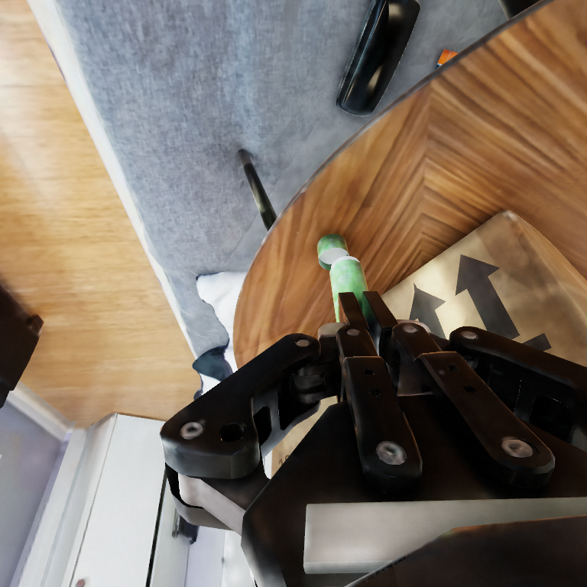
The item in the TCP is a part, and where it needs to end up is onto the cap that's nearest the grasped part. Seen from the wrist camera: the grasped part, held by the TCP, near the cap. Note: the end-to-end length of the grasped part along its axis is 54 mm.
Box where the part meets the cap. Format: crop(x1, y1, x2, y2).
crop(300, 190, 420, 310)
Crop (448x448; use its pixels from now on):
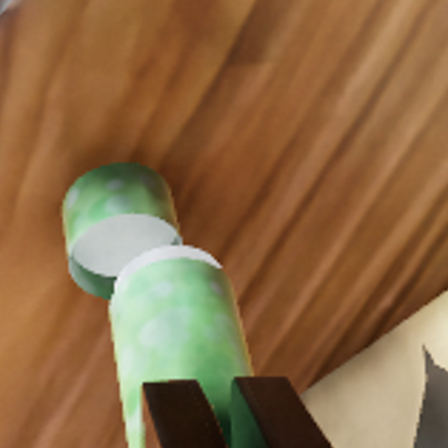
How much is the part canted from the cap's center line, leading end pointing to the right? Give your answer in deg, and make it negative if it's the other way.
0.2
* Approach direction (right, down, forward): [-0.04, -0.74, 0.68]
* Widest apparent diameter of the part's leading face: 111 px
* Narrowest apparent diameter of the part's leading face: 78 px
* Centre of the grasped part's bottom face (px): [167, 281]
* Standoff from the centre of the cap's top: 18.3 mm
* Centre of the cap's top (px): [122, 238]
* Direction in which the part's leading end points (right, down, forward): [-0.04, -0.74, 0.67]
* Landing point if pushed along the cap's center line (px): [151, 201]
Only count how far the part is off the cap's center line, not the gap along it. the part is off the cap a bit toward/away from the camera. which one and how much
toward, 6.4 mm
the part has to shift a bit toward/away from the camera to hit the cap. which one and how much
away, 6.4 mm
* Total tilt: 0.7 degrees
